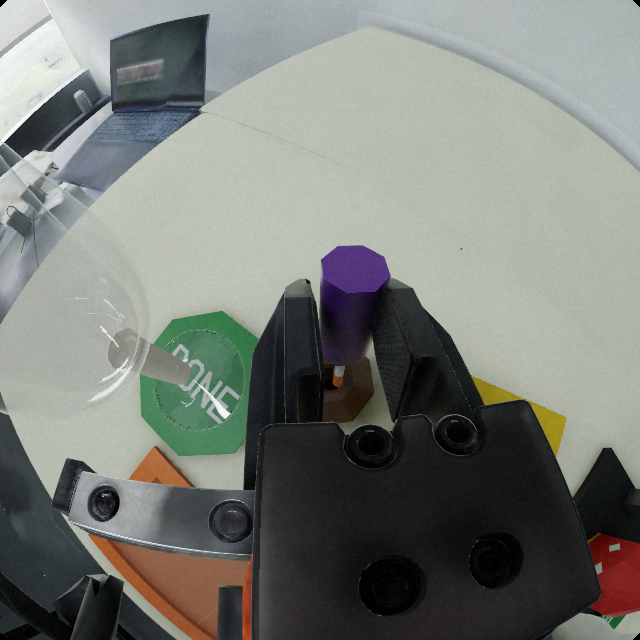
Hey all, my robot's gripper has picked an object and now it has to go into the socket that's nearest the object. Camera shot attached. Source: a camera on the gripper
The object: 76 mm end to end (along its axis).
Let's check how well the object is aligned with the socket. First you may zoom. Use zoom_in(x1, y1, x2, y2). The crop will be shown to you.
zoom_in(280, 340, 380, 440)
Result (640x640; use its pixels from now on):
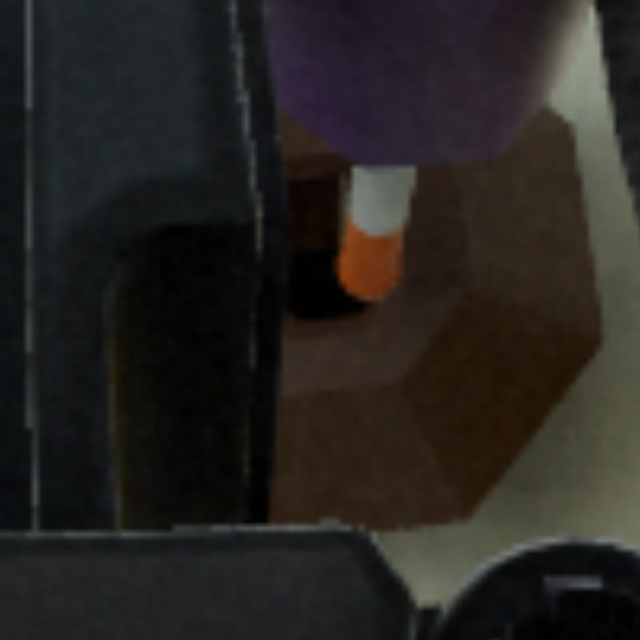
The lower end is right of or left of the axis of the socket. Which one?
right
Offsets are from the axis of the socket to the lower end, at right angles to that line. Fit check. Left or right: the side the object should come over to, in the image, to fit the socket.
Left
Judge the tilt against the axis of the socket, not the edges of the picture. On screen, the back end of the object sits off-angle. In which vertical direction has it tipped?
Up
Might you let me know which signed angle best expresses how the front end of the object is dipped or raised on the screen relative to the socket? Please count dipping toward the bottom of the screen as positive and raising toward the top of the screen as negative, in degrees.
+16°
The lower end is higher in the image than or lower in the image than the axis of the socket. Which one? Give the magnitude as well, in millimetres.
3.0 mm lower
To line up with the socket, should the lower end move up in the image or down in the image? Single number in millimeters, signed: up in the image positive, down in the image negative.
+3.0
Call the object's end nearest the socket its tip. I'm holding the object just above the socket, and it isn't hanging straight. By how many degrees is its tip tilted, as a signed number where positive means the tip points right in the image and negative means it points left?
-3°
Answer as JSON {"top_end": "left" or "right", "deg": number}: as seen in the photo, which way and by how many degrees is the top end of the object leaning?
{"top_end": "right", "deg": 3}
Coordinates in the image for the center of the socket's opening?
(320, 244)
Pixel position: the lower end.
(366, 279)
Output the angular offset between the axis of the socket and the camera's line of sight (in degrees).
9
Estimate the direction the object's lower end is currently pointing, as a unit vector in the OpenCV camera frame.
[-0.02, 0.58, 0.81]
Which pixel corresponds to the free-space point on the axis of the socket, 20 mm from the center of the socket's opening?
(317, 199)
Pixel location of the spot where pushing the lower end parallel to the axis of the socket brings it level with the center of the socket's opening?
(366, 284)
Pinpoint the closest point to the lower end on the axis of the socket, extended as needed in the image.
(319, 240)
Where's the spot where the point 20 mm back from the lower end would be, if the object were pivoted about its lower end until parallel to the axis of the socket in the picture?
(370, 238)
